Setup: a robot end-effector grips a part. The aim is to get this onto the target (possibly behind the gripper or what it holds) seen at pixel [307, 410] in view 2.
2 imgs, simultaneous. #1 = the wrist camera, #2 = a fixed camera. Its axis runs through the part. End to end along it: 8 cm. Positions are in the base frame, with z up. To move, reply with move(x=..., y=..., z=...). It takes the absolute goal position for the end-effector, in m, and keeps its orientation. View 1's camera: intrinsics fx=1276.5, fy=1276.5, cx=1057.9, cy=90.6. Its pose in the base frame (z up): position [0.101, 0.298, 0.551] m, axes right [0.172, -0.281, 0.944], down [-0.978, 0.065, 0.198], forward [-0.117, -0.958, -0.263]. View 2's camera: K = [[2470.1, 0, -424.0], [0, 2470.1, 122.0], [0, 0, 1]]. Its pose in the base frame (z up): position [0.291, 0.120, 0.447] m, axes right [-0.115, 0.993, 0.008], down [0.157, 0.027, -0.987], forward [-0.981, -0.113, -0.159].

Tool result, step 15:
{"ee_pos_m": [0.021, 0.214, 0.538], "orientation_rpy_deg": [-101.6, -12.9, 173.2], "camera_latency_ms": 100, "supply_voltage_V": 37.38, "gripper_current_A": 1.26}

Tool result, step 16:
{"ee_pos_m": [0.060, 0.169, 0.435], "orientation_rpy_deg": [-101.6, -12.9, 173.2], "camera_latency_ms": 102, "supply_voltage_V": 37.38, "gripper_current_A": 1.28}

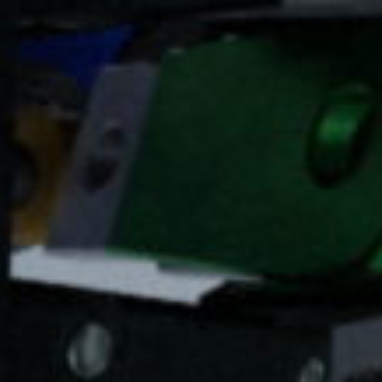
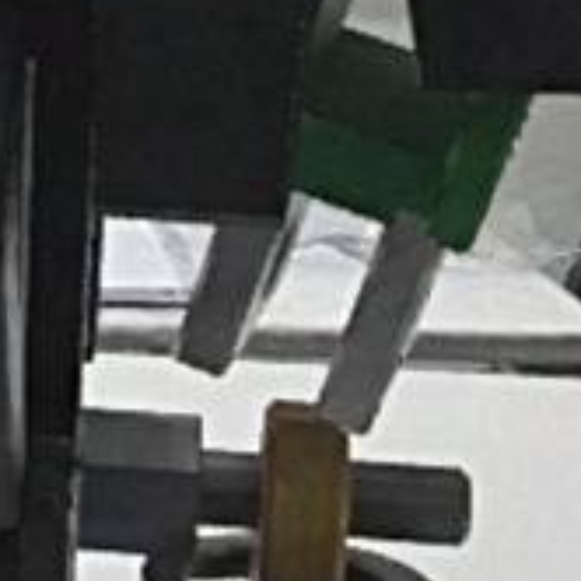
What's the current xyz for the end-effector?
[0.060, 0.169, 0.435]
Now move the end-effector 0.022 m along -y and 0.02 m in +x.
move(x=0.080, y=0.147, z=0.435)
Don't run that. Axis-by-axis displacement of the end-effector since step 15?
[0.039, -0.045, -0.103]
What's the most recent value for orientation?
[-101.6, -12.9, 173.2]
